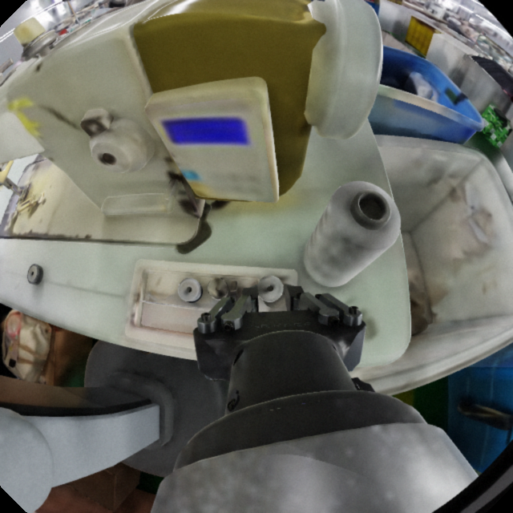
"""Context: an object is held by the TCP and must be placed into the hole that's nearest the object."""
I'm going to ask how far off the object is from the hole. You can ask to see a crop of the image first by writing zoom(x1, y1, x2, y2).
zoom(200, 230, 300, 330)
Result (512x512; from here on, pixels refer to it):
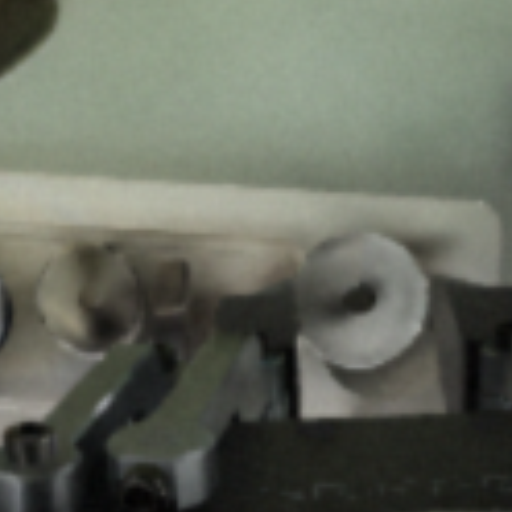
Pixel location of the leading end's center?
(357, 303)
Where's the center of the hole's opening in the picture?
(385, 331)
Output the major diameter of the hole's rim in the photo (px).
140
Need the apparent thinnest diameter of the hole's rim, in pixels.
135
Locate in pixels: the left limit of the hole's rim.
(315, 332)
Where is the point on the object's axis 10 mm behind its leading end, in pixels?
(359, 298)
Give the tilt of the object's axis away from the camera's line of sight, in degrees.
6
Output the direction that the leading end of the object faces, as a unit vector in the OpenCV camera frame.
[0.01, 0.23, 0.97]
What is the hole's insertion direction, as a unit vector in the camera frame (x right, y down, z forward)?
[0.02, 0.32, 0.95]
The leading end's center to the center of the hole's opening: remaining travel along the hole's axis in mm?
Unclear from nearly end-on: roughly 0 to 14 mm. A side view would help.
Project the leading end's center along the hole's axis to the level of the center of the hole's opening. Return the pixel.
(356, 305)
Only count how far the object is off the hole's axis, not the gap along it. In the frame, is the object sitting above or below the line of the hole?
Above
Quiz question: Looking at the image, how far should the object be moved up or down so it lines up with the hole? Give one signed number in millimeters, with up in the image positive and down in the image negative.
-5.5 mm
